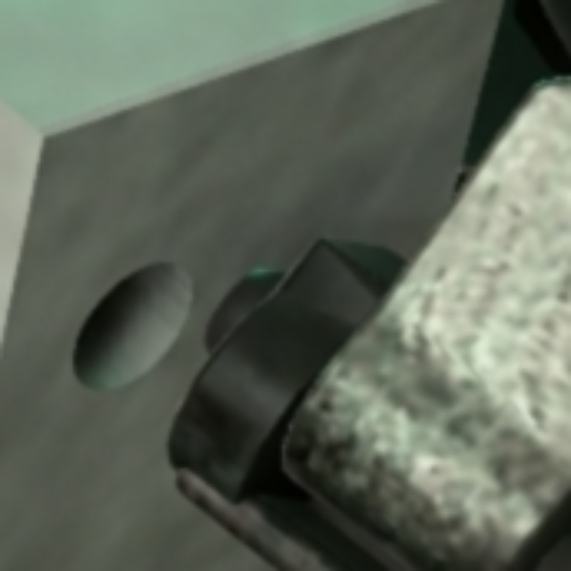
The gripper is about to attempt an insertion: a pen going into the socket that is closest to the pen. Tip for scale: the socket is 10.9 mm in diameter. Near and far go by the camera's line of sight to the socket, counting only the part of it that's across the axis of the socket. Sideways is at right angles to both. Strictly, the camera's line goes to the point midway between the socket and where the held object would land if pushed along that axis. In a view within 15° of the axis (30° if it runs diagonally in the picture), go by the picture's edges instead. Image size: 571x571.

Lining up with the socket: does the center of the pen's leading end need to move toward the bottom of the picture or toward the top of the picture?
down
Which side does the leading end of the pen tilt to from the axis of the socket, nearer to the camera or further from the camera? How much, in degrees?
12° nearer
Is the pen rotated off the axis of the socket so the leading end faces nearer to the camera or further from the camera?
nearer
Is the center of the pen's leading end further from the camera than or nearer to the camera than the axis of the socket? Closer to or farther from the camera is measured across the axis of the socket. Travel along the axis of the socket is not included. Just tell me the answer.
further
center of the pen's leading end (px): (235, 310)
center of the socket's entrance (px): (133, 326)
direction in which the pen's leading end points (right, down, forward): [-0.76, -0.54, 0.37]
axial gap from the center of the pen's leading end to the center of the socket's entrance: 5 mm
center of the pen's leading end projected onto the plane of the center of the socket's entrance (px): (189, 271)
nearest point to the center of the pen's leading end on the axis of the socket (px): (178, 366)
